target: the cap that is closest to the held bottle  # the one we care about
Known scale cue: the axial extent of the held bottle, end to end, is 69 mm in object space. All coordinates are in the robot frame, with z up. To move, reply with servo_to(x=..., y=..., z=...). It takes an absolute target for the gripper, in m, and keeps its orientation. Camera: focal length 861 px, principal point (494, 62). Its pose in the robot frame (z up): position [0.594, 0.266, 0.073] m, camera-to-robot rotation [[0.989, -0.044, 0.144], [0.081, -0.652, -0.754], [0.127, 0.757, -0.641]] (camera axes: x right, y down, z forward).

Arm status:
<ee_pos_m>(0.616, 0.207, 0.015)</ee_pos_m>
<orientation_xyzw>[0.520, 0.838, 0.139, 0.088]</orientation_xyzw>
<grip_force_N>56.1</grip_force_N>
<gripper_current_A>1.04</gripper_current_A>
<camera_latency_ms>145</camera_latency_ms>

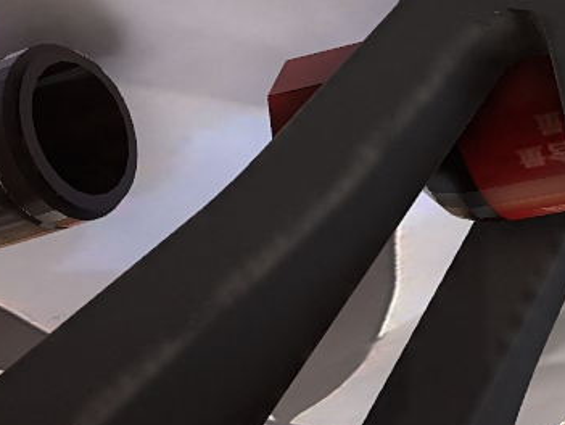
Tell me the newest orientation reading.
[0.520, 0.838, 0.139, 0.088]
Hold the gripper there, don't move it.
servo_to(x=0.616, y=0.207, z=0.015)
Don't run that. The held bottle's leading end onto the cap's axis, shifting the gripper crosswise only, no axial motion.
servo_to(x=0.614, y=0.212, z=0.010)
